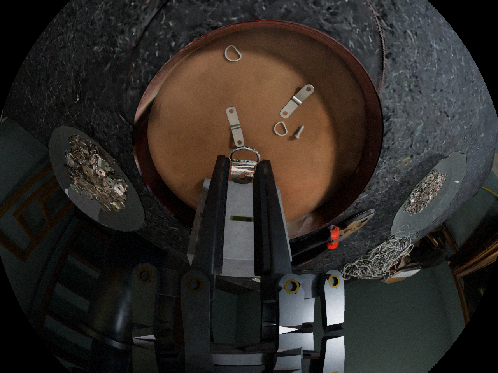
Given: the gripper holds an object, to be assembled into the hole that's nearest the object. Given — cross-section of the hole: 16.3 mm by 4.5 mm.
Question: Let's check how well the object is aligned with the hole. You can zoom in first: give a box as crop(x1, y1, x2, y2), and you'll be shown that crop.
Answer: crop(170, 100, 310, 240)
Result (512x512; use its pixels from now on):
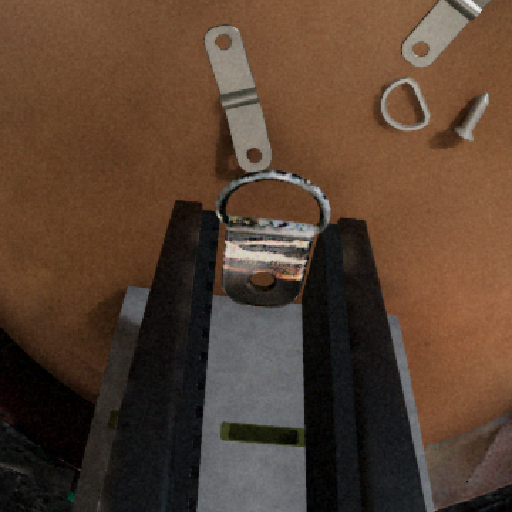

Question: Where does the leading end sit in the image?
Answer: (258, 306)

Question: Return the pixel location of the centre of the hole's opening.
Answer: (263, 434)

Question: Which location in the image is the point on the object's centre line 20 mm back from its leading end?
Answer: (271, 223)

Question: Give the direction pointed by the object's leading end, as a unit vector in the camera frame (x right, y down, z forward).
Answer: [-0.14, 0.66, 0.74]

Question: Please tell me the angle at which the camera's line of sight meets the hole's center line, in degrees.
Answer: 38

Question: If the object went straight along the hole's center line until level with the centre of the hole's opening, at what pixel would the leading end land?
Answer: (237, 443)

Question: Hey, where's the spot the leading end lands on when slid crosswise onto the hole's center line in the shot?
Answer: (289, 297)

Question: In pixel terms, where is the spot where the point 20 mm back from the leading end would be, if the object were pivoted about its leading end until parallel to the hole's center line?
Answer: (272, 214)

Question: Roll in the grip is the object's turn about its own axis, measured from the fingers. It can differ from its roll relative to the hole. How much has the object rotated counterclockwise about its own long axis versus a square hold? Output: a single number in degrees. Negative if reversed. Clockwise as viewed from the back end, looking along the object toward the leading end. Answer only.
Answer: -2

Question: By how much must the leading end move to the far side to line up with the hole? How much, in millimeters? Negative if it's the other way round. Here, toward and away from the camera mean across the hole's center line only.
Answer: 3.9

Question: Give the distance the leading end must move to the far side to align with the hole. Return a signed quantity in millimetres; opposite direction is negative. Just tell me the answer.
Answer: 3.9

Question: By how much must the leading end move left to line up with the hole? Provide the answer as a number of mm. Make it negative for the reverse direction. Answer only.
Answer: -5.5

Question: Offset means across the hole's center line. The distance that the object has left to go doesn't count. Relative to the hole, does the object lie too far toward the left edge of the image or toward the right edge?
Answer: It lies too far toward the left edge.

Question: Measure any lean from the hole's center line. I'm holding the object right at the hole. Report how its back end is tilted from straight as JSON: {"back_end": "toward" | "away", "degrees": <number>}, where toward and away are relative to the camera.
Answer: {"back_end": "toward", "degrees": 7}

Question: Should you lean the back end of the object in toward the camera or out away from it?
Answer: away
